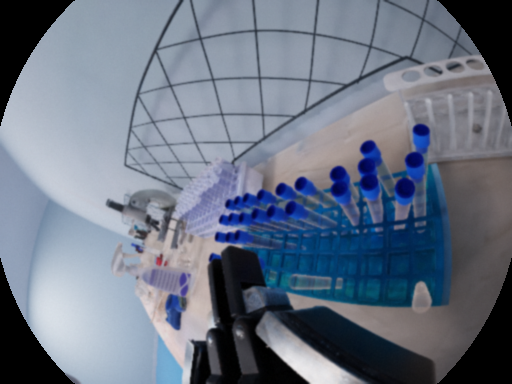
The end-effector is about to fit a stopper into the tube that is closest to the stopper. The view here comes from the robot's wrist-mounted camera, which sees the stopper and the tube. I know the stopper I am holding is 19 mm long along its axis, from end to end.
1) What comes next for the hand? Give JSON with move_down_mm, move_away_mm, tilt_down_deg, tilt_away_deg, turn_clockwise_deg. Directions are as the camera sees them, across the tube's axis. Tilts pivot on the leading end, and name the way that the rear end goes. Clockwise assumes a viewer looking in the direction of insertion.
{"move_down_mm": 9.1, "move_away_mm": -3.2, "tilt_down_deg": -12, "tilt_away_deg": 8, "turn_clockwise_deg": 0}
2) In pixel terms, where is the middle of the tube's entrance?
(293,281)
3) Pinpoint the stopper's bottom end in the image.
(259,264)
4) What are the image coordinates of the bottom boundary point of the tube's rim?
(292,287)
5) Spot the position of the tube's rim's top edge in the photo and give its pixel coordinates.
(294,275)
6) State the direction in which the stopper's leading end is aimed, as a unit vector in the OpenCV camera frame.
[0.67, 0.22, 0.71]
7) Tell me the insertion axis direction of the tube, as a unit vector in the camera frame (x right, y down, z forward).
[0.74, 0.39, 0.54]
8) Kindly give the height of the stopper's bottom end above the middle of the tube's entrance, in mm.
35 mm
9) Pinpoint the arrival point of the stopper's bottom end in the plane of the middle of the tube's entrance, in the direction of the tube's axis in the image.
(292,269)
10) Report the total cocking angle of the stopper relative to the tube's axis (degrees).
14°
